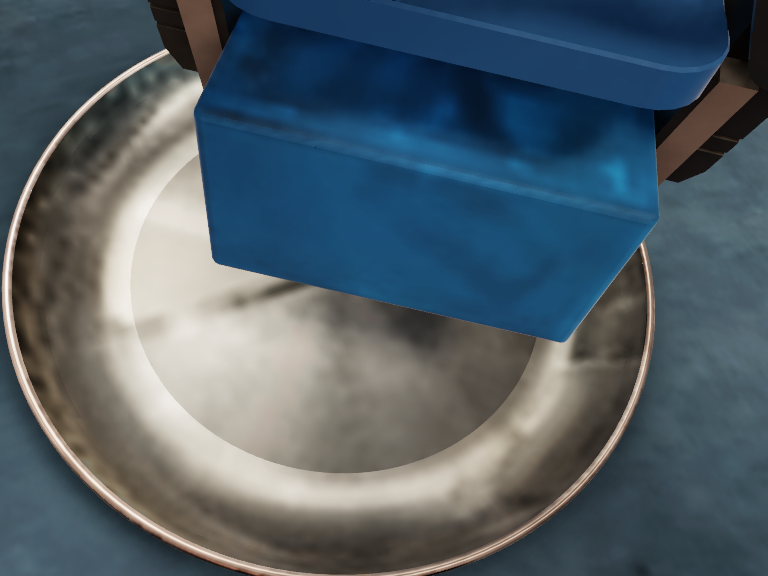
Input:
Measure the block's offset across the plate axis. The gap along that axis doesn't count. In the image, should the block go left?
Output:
Yes
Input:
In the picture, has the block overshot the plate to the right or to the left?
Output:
It has overshot to the right.
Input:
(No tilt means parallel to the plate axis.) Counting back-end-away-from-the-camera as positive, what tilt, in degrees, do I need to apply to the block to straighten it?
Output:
-4 degrees
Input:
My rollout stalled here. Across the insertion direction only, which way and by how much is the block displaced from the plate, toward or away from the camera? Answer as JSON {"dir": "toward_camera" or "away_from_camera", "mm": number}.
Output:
{"dir": "away_from_camera", "mm": 6.4}
